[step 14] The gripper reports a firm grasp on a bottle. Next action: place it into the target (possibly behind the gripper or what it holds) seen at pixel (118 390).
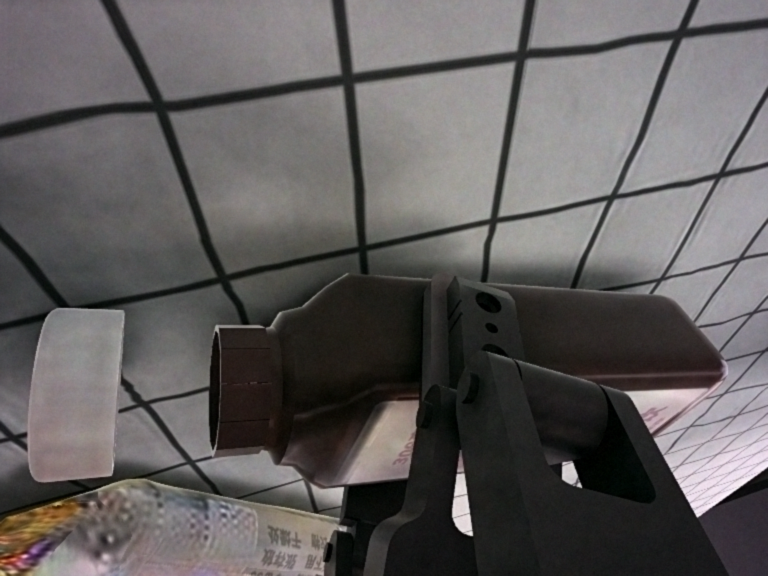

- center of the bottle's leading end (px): x=213, y=389
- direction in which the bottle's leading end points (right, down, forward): [-0.92, -0.05, -0.40]
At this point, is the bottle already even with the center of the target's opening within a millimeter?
no
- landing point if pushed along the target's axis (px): x=118, y=391
